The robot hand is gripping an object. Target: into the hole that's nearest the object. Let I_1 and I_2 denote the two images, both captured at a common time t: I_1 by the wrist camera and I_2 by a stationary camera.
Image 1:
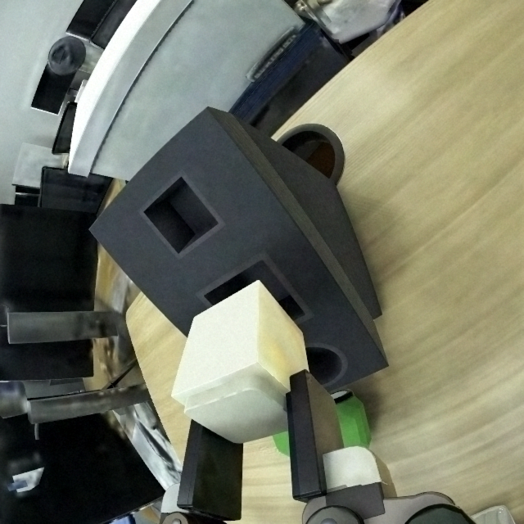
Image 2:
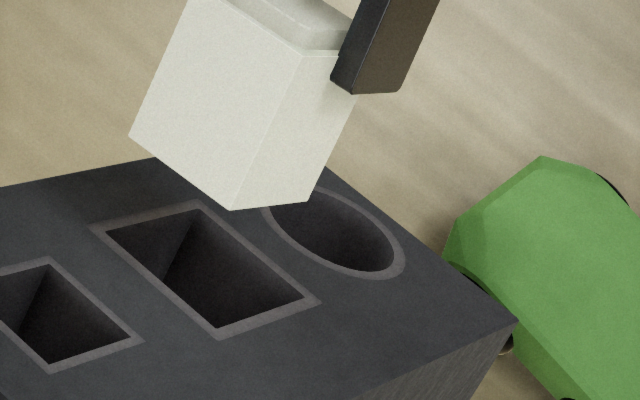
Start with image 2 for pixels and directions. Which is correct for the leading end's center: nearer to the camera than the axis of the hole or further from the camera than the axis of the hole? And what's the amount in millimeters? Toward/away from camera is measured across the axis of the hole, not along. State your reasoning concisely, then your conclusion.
Image 2: leading end at (218, 169), hole at (207, 265)
Image 1: leading end at (249, 325), hole at (254, 305)
Let g be the gap along the axis, d the offset away from image 2's camera, and s the offset to the right in image 2
s ≈ -7.6 mm
In image 2 it looks 20.5 mm out along the axis: 0.88 g + 0.47 d + 0.01 s = 20.5
In image 1 it looks -0.5 mm across the axis (right is positive): 0.96 d - 0.28 s = -0.5
Solving: g = 24.8 mm, d = -2.7 mm
Answer: Nearer, 2.7 mm
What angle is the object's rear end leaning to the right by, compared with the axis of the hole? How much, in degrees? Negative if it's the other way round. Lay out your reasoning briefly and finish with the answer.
Leading end at (218, 169)
30 mm back along its center line: (272, 54)
If it were straight, that would be at (274, 59)
The difference has a component of 4.0 px to the left
At about 4.54 px/mm, that's 4.0 / 4.54 = 0.9 mm
Its rear end leans asin(0.9 / 30) = 2° that way, so its leading end points to the right
Answer: -2
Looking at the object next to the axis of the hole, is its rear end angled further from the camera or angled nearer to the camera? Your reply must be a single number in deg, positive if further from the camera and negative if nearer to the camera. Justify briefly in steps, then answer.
Leading end at (218, 169)
30 mm back along its center line: (272, 54)
If it were straight, that would be at (274, 59)
The difference has a component of 4.7 px further from the camera
At about 1.62 px/mm, that's 4.7 / 1.62 = 2.9 mm
Its rear end leans asin(2.9 / 30) = 6° that way, so its leading end points nearer to the camera
Answer: 6
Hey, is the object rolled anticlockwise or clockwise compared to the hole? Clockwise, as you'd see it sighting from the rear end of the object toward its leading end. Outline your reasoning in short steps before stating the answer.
Across its leading end, its midline runs from (169, 134) to (269, 206)
Matched to the hole, that would run from (168, 134) to (270, 206)
So it's rolled about 2° clockwise
Answer: Clockwise
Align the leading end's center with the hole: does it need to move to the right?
Yes
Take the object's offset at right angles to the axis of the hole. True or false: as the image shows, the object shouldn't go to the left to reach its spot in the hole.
True
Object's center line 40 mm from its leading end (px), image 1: (244, 412)
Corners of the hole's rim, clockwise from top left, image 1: (203, 295), (262, 259), (305, 314), (248, 342)
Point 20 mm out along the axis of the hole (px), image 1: (248, 332)
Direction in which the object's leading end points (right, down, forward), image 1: [0.00, -0.47, 0.88]
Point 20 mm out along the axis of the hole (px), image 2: (242, 197)
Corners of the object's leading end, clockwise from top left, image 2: (126, 136), (210, 132), (307, 202), (228, 211)
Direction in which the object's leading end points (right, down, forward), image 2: [-0.42, 0.85, 0.33]
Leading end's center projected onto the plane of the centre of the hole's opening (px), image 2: (175, 255)
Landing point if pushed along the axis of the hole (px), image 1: (256, 292)
